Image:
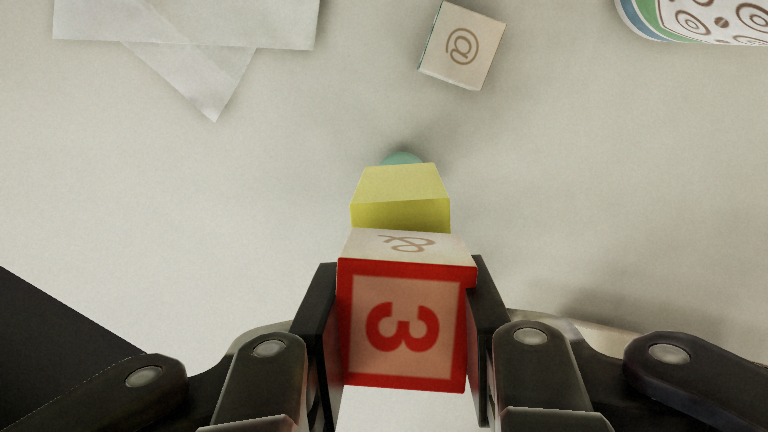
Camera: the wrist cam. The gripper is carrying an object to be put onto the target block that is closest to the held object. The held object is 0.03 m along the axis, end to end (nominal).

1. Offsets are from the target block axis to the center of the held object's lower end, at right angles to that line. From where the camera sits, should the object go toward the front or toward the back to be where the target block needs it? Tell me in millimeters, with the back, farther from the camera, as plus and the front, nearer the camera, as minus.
-7.8 mm
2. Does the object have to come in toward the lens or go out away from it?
in
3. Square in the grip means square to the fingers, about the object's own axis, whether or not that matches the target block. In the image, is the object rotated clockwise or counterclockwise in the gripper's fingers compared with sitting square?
clockwise
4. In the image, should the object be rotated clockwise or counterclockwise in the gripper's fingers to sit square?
counterclockwise
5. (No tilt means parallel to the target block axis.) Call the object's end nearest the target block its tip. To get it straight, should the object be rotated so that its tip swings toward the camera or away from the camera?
Toward the camera
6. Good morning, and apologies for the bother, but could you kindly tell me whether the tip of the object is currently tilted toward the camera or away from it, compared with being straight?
Away
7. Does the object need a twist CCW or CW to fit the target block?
It needs a 7° twist CCW.
